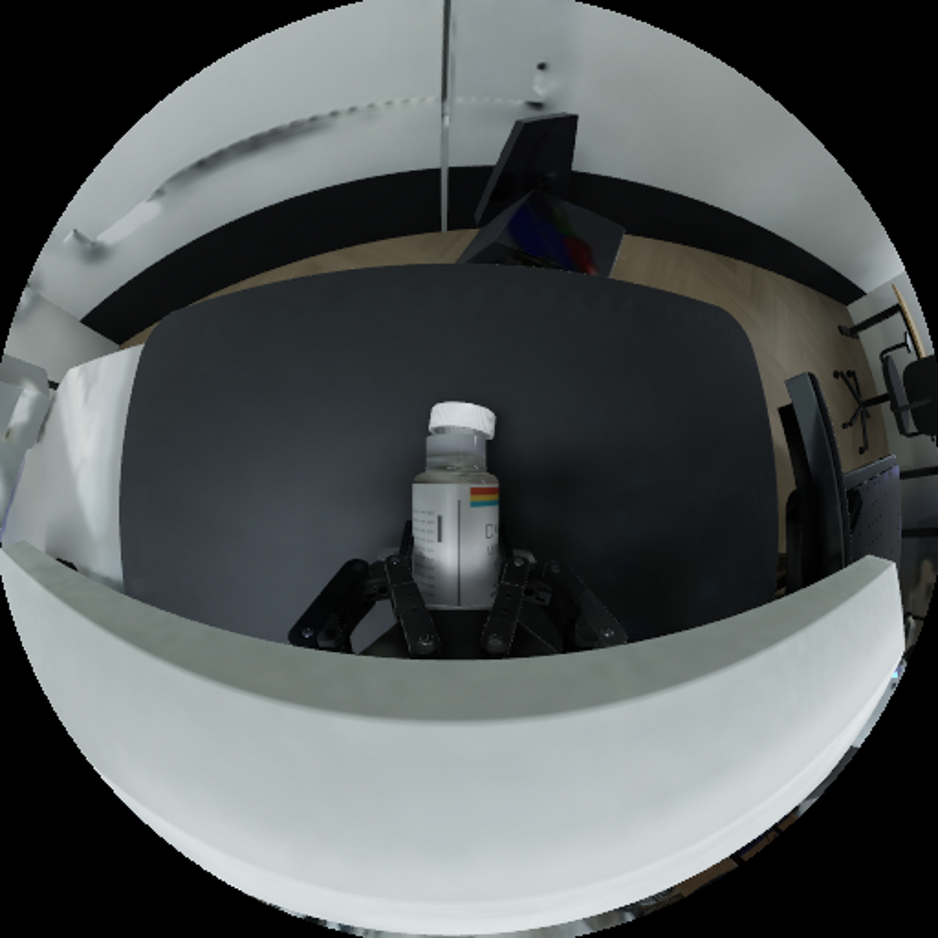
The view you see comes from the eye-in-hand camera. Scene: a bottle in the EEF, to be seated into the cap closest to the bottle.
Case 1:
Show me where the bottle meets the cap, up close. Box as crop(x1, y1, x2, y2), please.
crop(240, 350, 560, 670)
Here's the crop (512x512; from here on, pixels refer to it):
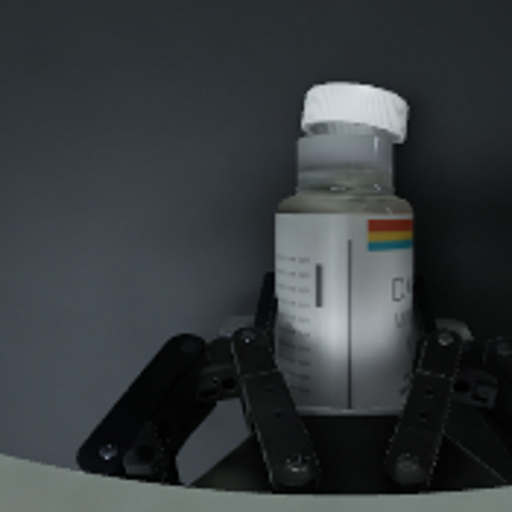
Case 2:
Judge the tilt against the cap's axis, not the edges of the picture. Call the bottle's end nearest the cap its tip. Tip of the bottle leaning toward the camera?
Yes
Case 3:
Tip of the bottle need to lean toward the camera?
No
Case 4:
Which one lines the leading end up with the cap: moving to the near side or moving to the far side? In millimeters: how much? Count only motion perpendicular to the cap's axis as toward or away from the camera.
Hard to tell from this view: somewhere between 8.0 mm to the near side and 13.0 mm to the far side. I'd look again from closer, or from another side.
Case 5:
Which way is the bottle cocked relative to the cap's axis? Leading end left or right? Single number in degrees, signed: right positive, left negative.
-7
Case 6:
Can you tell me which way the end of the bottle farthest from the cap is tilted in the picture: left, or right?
Right
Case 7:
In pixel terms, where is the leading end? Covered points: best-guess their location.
[345, 140]
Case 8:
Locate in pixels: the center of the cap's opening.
[352, 135]
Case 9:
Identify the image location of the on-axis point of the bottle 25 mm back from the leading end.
[344, 208]
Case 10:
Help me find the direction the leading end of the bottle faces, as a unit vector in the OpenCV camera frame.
[0.01, -1.00, 0.04]
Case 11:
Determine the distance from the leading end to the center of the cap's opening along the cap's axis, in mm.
4.1
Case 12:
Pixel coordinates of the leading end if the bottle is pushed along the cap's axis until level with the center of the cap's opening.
[346, 129]
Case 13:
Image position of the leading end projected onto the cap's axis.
[351, 145]
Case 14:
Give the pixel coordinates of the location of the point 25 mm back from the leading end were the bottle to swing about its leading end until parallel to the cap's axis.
[336, 207]
